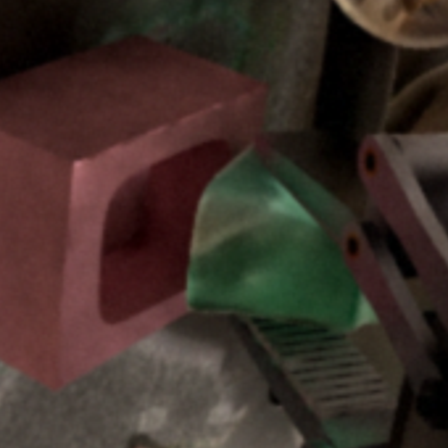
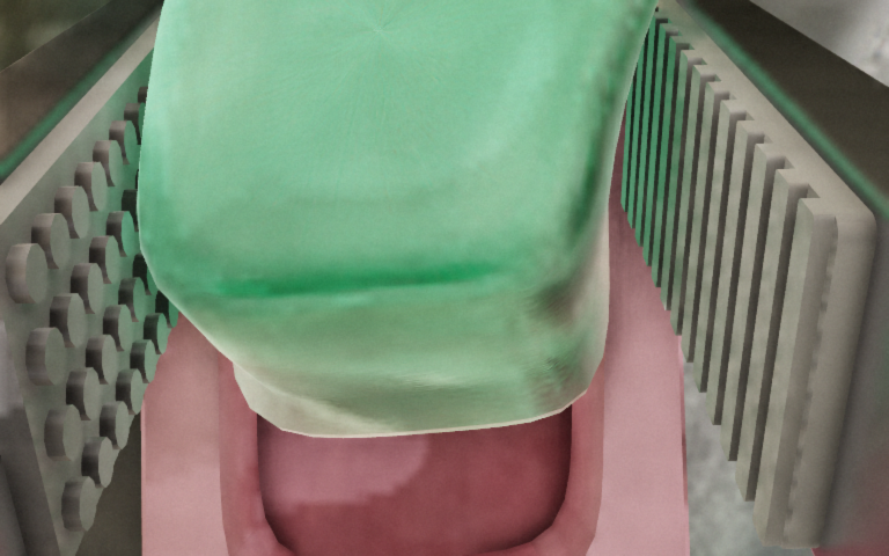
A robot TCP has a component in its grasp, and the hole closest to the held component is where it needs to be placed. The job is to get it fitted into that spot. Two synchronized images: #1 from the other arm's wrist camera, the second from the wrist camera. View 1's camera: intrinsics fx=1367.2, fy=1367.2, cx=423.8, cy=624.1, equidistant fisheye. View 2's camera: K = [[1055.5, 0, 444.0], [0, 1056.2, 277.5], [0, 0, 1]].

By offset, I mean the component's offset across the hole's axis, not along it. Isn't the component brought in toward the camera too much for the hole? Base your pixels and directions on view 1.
No
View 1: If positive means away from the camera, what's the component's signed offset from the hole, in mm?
+16.0 mm
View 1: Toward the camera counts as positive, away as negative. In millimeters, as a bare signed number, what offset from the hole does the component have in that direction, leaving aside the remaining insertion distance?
-16.0
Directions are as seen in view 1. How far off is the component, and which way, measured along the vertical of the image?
8.6 mm toward the top
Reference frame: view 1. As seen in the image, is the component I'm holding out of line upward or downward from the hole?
upward
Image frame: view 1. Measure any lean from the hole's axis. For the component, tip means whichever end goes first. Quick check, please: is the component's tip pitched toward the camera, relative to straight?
Yes
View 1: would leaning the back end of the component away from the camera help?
no
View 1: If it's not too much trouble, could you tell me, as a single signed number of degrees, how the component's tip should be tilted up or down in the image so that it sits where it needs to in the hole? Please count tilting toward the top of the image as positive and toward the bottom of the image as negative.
+7°
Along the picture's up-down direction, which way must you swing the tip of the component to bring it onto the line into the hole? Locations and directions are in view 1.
Upward
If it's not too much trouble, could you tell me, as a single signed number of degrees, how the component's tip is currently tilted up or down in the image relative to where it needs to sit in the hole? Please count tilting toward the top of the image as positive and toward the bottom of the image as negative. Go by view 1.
-7°
